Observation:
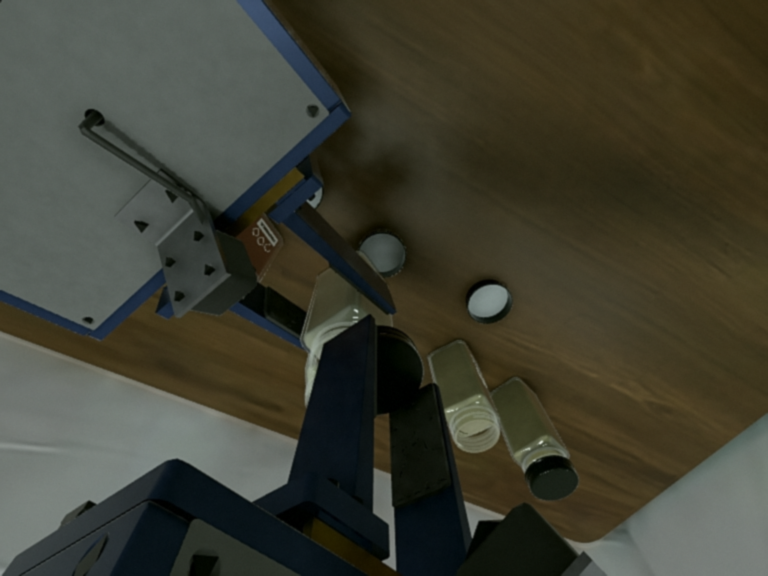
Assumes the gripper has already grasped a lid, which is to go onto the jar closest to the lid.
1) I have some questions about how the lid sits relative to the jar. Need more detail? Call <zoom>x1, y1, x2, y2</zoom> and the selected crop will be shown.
<zoom>280, 240, 500, 460</zoom>
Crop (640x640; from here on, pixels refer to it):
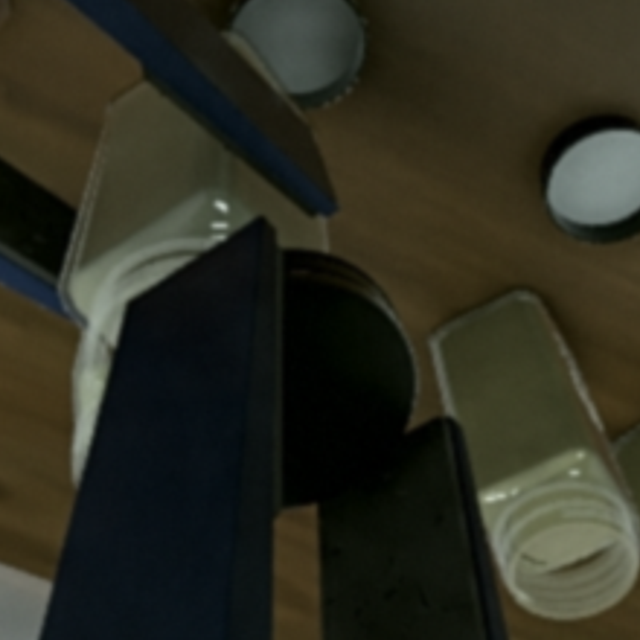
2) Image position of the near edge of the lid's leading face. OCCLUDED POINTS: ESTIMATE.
(282, 246)
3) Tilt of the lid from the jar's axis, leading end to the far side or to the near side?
far side
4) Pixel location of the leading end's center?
(279, 361)
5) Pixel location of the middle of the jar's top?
(193, 375)
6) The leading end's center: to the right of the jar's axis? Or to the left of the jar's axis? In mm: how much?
right, 14 mm
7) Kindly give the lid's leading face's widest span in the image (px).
255 px
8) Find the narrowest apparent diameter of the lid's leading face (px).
215 px
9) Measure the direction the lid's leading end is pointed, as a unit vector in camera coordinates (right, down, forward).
[-0.21, -0.34, 0.92]
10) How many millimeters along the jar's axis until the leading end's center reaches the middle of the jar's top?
5 mm
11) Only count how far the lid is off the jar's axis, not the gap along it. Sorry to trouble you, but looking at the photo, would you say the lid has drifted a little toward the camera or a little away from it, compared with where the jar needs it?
toward
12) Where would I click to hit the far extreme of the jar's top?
(192, 458)
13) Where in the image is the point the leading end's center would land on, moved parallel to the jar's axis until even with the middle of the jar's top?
(278, 343)
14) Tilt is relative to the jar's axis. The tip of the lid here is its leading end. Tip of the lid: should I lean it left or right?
Right.
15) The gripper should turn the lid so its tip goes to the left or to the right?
So the tip goes to the right.
